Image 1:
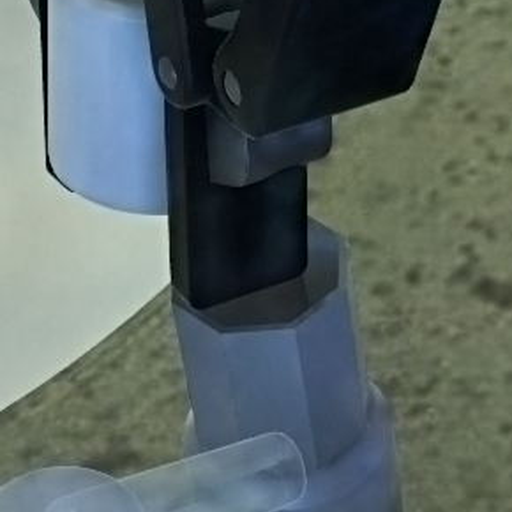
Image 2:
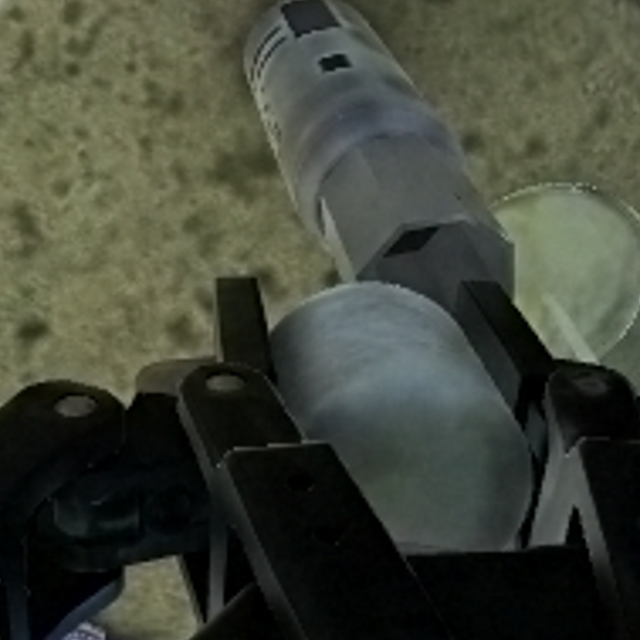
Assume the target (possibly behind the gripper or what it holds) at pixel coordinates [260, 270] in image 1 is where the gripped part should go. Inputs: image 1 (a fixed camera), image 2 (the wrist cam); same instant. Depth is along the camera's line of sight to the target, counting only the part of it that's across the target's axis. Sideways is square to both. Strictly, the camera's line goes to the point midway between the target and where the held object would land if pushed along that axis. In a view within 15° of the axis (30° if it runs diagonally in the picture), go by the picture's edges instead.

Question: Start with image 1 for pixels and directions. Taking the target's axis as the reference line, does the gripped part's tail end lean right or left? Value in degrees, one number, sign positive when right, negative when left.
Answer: 9
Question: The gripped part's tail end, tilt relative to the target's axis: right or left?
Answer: Right
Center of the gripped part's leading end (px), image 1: [158, 163]
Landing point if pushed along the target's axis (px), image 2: [342, 324]
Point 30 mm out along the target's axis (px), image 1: [235, 128]
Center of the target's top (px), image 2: [437, 288]
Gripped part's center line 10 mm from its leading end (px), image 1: [157, 108]
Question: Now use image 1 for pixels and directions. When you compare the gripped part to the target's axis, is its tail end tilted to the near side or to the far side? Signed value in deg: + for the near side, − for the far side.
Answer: -10
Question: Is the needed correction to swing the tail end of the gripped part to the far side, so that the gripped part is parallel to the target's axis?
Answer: No
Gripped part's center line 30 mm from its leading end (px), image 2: [396, 475]
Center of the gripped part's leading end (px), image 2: [362, 379]
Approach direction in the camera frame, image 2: [-0.06, -0.53, 0.85]
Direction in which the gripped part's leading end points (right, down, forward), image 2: [0.03, -0.33, 0.94]
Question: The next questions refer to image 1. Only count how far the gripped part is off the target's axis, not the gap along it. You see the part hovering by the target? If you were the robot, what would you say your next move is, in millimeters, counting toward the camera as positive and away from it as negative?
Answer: +11.8 mm
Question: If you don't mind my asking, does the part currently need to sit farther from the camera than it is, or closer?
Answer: closer
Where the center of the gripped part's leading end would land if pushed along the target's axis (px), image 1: [172, 236]
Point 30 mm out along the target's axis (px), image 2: [492, 397]
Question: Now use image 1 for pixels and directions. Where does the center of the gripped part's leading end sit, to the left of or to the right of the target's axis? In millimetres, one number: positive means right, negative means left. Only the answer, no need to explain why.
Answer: -12.8
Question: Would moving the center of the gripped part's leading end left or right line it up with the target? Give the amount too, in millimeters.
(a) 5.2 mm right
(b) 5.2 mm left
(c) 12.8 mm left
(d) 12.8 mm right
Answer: d
